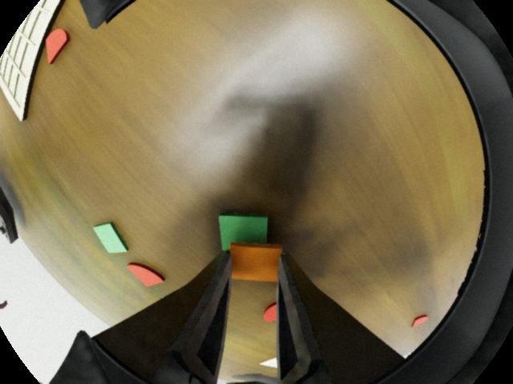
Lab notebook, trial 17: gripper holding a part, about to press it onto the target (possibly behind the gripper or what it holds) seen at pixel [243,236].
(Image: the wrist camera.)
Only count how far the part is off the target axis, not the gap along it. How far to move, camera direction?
7.9 mm toward the camera.

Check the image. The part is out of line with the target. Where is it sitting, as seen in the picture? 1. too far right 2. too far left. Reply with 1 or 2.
1
